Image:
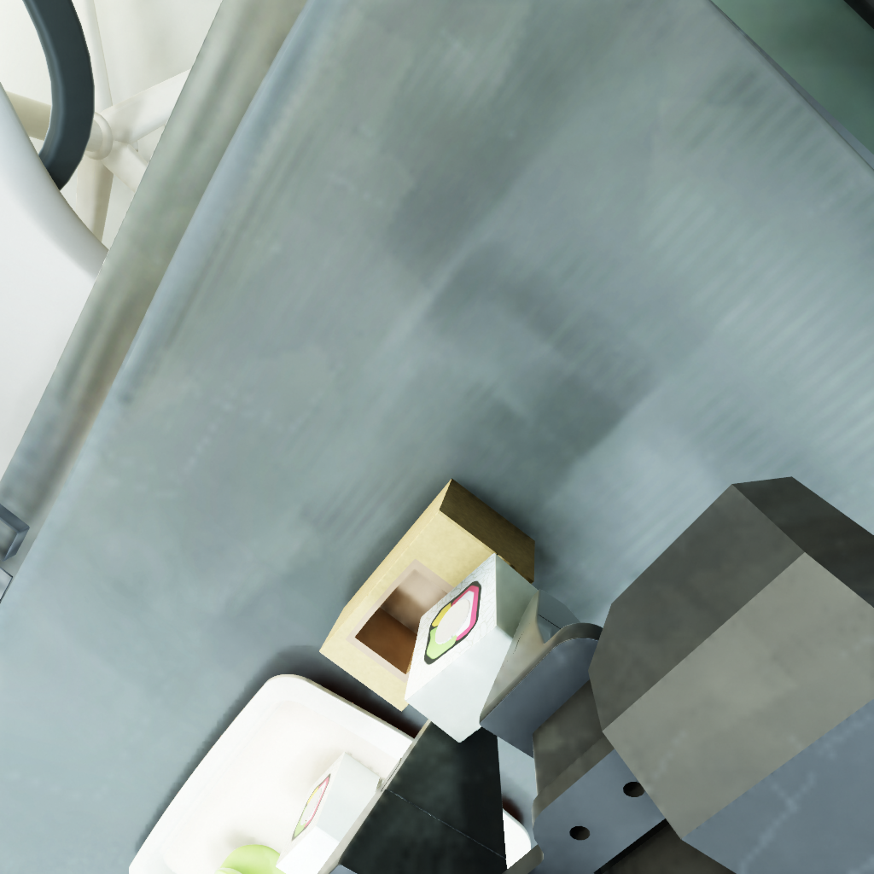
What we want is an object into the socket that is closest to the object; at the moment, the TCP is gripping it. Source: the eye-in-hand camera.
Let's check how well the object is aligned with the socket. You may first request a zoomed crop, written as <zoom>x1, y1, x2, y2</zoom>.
<zoom>270, 370, 700, 800</zoom>
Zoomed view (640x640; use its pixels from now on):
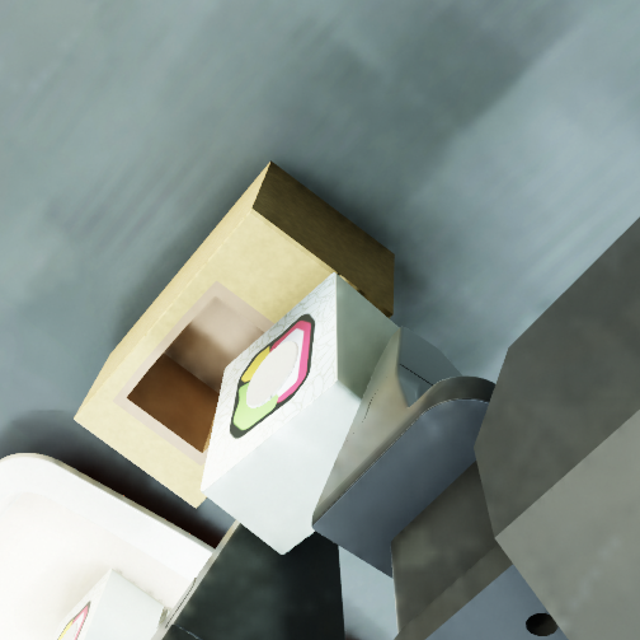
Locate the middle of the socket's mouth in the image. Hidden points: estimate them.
(208, 377)
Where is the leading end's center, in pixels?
(312, 349)
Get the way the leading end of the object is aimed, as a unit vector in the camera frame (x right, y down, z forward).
[0.10, -0.32, 0.94]
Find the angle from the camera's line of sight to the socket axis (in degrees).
41°
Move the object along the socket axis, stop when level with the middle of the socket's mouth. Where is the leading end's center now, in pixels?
(313, 339)
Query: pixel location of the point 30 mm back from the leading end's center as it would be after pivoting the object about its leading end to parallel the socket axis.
(295, 443)
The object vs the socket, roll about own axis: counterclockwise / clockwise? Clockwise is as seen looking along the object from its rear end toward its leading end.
clockwise
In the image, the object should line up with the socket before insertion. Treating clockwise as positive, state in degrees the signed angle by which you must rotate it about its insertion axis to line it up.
-6°
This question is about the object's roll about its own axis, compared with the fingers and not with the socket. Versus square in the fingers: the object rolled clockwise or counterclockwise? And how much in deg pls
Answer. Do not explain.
clockwise, 8°
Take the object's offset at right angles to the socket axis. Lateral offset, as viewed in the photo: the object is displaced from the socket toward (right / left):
Right
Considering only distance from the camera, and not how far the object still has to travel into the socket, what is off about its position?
It is too close to the camera
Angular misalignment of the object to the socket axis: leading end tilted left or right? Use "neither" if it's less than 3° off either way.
left
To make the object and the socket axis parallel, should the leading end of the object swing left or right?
right
